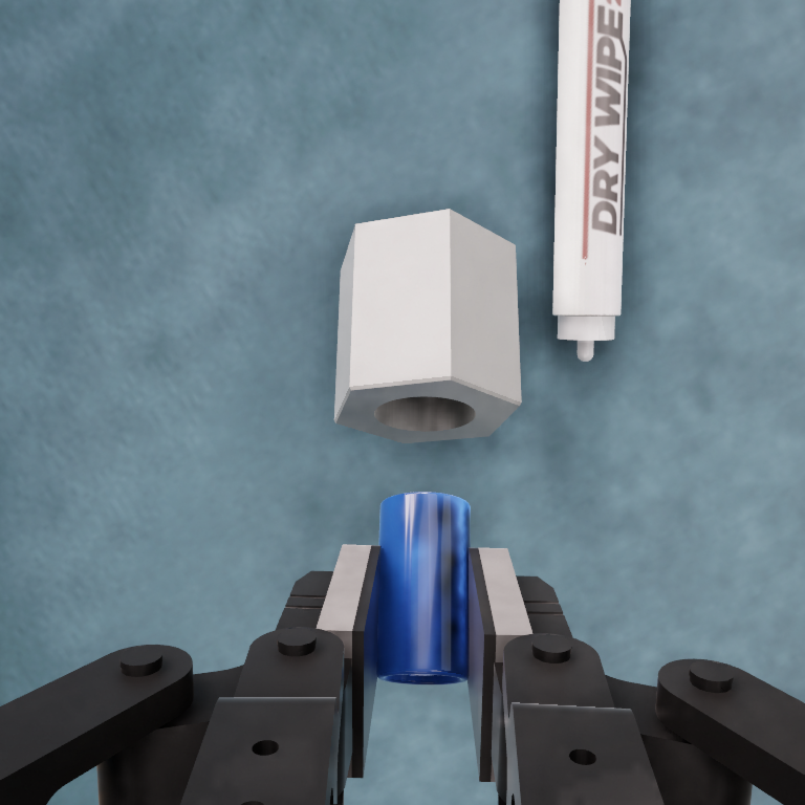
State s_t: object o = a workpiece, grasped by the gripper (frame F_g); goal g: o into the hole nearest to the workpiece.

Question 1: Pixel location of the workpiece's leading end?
x=425, y=505
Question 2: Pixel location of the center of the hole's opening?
x=424, y=414
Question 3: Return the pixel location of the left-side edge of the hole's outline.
x=374, y=414
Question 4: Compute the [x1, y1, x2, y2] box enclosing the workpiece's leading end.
[380, 491, 470, 518]
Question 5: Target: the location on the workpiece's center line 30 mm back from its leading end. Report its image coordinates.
x=422, y=678
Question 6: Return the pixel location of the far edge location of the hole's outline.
x=424, y=431
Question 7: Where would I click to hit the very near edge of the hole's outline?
x=424, y=396
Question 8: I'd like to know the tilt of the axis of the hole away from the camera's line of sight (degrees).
70.1°
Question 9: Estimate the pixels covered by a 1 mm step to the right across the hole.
5.3
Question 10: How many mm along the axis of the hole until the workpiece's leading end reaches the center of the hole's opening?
17 mm
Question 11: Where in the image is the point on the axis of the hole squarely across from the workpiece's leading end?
x=424, y=504
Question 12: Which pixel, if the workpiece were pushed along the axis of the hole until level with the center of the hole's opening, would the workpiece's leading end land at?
x=425, y=415
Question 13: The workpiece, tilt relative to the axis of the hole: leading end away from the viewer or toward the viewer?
Away
